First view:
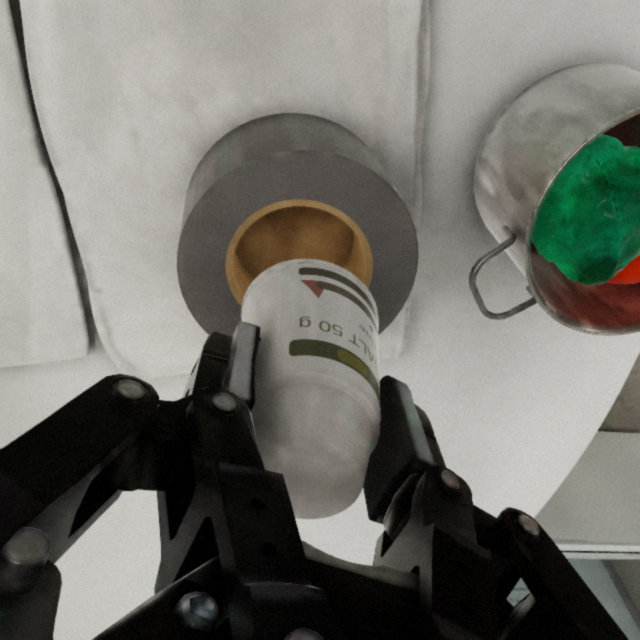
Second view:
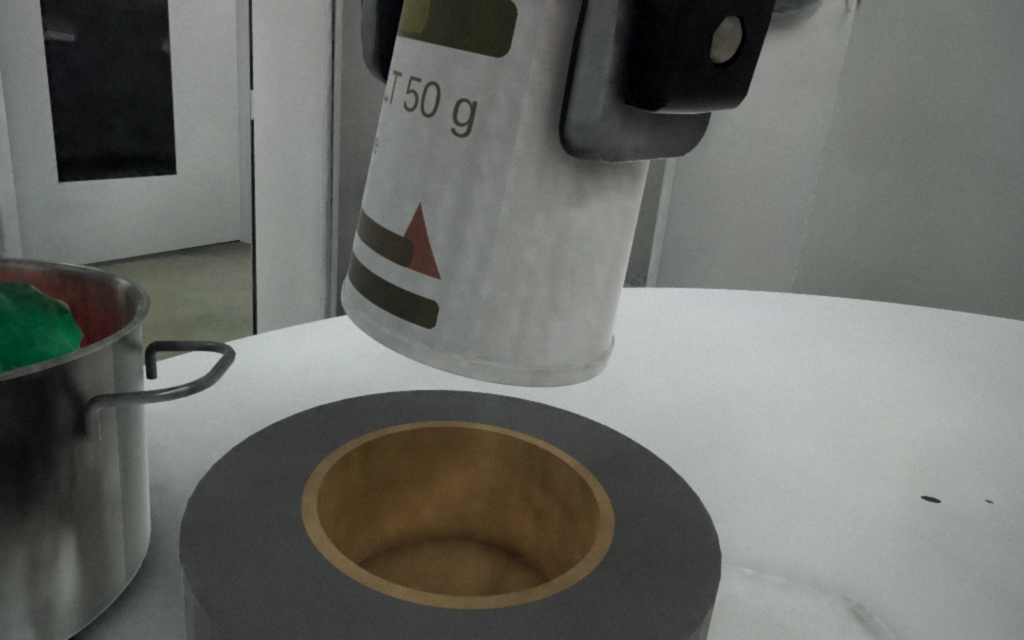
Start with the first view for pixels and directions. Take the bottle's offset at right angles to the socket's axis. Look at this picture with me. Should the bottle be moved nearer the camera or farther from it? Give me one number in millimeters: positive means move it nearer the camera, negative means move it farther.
+1.0 mm
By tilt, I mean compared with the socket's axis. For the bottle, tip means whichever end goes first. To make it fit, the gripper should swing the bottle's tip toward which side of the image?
Left
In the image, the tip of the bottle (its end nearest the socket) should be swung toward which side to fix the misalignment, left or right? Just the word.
left
